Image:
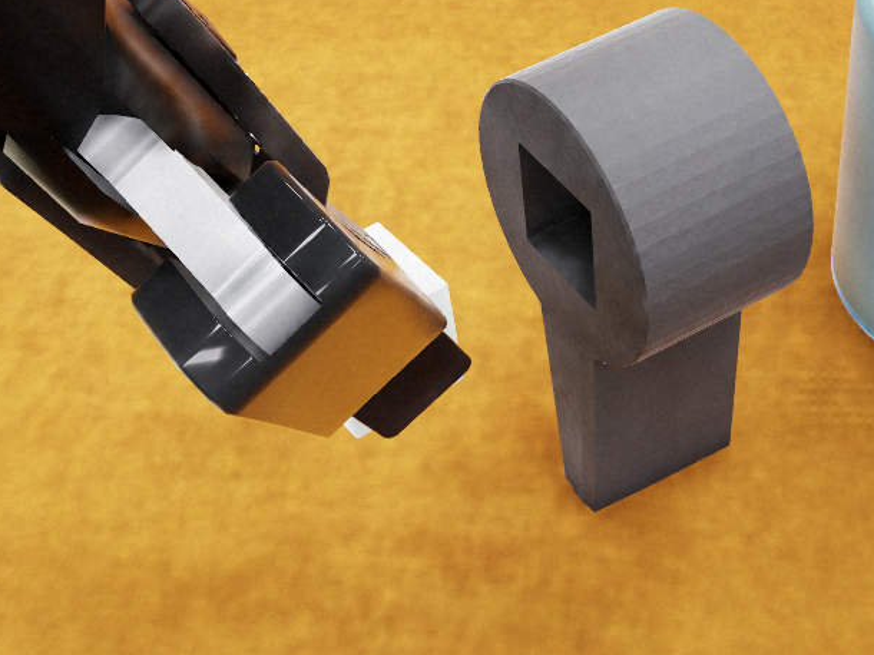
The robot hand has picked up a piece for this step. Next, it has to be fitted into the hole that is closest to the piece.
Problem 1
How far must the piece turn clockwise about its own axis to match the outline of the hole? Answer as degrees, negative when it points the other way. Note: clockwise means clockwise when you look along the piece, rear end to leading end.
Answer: +3
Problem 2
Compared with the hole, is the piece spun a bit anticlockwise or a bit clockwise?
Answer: anticlockwise
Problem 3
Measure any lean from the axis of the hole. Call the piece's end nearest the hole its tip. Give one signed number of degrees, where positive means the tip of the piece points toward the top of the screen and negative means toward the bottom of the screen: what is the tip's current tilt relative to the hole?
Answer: 3
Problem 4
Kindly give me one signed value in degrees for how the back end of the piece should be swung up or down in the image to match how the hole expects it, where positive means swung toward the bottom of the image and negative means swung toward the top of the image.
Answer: -3°
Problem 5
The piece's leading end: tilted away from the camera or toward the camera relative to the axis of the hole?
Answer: away
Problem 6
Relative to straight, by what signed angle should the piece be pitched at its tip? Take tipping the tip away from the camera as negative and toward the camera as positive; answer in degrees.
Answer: +3°
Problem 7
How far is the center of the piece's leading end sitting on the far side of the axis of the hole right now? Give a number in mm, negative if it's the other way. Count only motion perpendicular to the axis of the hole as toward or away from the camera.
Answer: +11
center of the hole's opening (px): [557, 226]
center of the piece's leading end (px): [421, 299]
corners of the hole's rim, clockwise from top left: [517, 141], [590, 212], [596, 311], [527, 239]
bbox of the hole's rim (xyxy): [517, 141, 596, 311]
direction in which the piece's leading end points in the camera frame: [0.82, -0.46, 0.34]
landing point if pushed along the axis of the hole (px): [542, 243]
